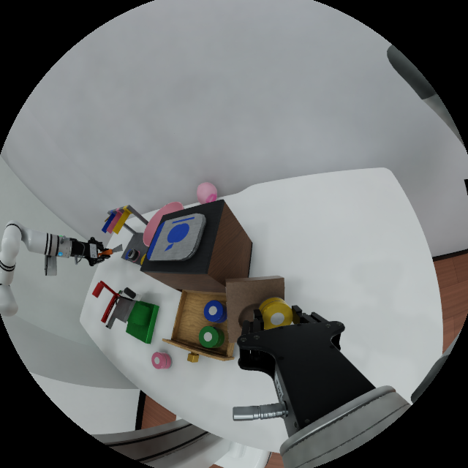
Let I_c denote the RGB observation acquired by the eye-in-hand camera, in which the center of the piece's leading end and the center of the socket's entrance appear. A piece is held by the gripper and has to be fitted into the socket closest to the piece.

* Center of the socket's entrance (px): (255, 319)
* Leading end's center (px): (272, 310)
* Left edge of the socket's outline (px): (238, 320)
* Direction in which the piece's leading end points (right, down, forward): [0.01, 0.05, 1.00]
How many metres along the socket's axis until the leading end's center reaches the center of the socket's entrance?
Can't tell exactly from this far: about 0.000 to 0.017 m. A closer look would settle it.
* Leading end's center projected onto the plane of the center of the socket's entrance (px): (271, 309)
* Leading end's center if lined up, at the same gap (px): (256, 320)
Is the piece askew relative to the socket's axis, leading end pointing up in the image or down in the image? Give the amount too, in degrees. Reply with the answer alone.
Up, 2.9 deg
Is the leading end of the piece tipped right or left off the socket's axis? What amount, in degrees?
Right, 5.2 deg
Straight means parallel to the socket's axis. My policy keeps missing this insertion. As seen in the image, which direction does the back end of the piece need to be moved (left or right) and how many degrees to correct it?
Right, 5.2 degrees
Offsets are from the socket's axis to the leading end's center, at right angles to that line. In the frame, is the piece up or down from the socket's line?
It's up from the line in the frame.
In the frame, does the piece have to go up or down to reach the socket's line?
It has to go down in the frame.
